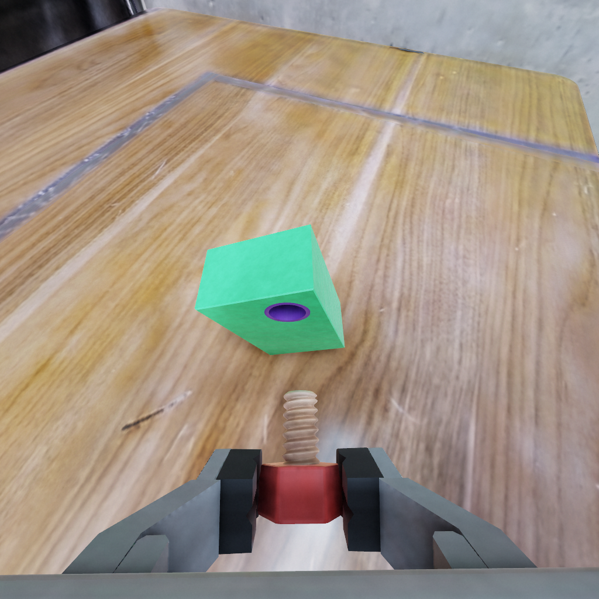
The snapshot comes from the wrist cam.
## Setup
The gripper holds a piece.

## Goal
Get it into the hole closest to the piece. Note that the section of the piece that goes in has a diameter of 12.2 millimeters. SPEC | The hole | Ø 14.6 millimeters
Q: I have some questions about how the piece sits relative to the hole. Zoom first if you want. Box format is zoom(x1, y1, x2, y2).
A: zoom(110, 230, 450, 570)
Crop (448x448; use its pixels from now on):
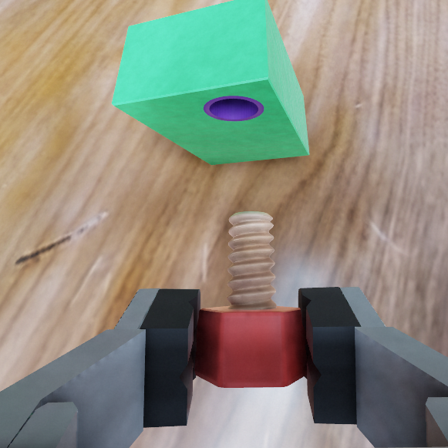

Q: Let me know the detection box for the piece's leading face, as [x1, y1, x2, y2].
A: [229, 210, 272, 218]

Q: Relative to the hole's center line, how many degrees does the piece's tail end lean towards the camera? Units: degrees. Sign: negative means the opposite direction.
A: 4

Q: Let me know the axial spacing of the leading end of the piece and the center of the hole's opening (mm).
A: 29 mm

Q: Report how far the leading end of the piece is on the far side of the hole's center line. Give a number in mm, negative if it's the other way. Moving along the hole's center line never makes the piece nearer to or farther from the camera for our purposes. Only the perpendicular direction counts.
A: 8

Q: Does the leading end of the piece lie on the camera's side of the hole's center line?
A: No

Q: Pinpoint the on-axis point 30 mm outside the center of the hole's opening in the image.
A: (232, 217)

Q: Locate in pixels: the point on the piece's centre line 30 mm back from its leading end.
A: (251, 354)

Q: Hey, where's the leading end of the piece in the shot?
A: (250, 214)

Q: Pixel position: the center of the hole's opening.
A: (233, 109)

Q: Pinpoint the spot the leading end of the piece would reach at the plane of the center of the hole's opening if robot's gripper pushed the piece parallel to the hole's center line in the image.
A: (249, 119)

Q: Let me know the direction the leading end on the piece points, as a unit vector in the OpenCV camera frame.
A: [0.00, -0.85, 0.53]
